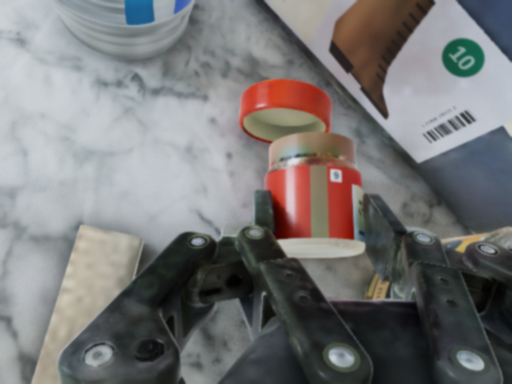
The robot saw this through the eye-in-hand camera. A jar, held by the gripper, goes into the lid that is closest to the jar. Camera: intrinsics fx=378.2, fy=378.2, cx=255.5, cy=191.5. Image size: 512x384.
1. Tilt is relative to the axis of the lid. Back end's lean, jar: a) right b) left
a

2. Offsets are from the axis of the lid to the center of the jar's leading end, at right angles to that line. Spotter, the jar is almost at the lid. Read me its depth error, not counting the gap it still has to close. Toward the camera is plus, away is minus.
-3.0 mm

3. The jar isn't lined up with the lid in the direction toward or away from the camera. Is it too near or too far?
Too far

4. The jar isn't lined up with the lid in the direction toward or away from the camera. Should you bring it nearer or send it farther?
Nearer

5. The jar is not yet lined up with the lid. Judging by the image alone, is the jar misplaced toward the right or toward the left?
Toward the right

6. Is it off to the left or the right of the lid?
right

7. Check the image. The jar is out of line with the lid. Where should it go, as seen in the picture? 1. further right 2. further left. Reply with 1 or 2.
2
